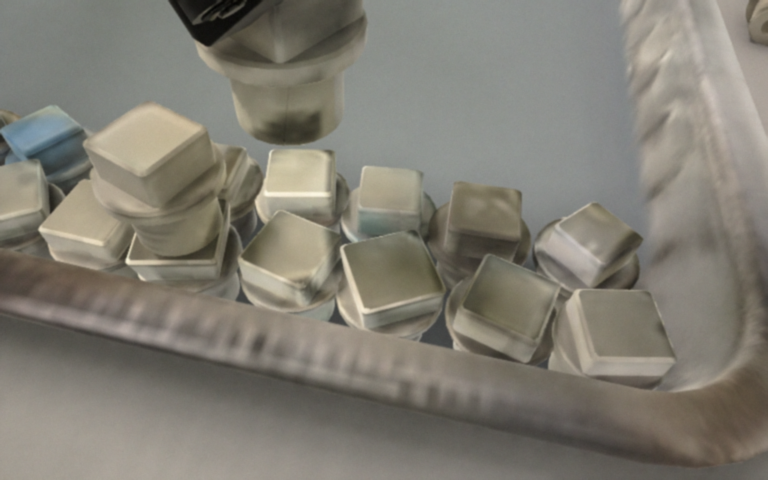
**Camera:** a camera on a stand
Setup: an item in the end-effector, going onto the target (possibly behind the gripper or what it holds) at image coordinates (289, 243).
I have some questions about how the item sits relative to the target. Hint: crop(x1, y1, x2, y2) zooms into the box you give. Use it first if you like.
crop(110, 0, 550, 440)
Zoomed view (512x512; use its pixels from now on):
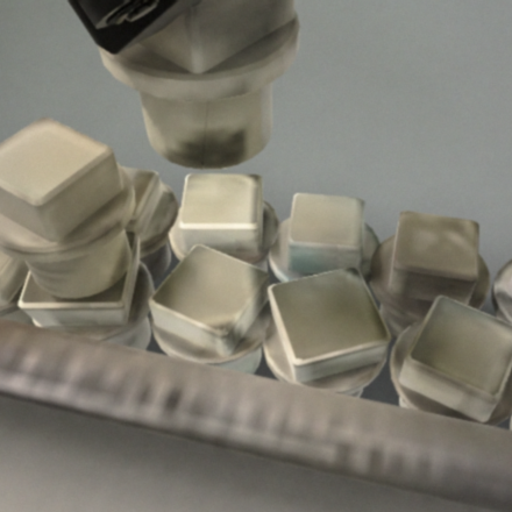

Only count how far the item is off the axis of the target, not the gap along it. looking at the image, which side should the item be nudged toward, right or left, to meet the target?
left

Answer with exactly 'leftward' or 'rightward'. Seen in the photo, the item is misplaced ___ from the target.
rightward

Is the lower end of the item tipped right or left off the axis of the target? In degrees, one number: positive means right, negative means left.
0

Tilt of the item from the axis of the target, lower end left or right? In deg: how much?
0 degrees

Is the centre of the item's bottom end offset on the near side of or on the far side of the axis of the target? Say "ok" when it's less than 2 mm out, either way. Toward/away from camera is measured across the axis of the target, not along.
ok

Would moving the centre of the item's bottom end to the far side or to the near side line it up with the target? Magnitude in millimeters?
0 mm

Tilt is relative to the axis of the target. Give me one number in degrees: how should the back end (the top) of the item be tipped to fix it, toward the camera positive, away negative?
-2°

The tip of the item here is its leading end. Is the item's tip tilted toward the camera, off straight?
No.

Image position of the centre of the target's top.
(209, 283)

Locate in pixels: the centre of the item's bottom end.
(211, 133)

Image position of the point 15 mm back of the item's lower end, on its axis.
(201, 47)

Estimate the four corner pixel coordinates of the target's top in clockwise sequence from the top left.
(196, 239), (270, 269), (224, 332), (145, 298)

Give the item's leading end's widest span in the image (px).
124

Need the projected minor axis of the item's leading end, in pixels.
78

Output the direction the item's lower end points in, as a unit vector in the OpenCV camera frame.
[-0.05, 0.62, 0.78]

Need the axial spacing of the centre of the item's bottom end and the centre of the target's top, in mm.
37

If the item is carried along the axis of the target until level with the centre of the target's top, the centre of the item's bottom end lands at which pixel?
(228, 280)
